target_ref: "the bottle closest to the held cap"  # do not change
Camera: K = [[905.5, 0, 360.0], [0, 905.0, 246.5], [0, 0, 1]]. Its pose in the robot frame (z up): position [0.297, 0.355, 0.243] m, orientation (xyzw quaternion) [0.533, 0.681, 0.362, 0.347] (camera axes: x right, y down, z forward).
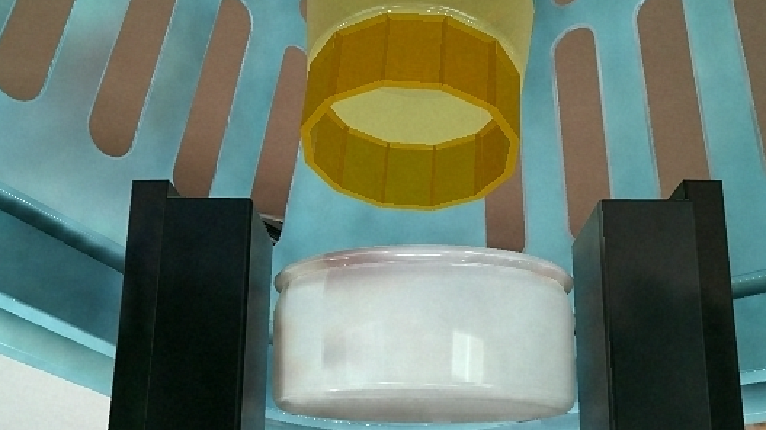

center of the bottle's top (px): (408, 152)
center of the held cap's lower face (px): (421, 282)
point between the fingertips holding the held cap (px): (421, 191)
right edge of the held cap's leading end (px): (570, 284)
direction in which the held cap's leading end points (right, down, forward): [0.02, -0.96, 0.26]
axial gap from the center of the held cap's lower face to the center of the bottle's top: 24.3 mm
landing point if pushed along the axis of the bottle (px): (430, 135)
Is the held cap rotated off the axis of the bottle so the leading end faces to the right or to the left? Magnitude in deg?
4° left
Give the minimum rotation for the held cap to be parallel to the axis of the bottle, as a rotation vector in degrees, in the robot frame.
[7, -14, 0]
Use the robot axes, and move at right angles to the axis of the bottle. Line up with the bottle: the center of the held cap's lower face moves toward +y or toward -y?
-y
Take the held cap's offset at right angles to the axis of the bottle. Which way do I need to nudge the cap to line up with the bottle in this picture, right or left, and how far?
Left, 3.1 mm
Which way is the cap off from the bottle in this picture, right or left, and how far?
Right, 3.1 mm
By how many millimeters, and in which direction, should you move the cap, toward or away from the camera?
4.5 mm away from the camera
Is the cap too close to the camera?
Yes.
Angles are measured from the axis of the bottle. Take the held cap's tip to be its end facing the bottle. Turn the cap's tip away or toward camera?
away
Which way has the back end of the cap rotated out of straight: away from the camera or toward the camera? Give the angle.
Away from the camera, 15°
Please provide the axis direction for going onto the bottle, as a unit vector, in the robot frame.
[0.00, 0.00, -1.00]
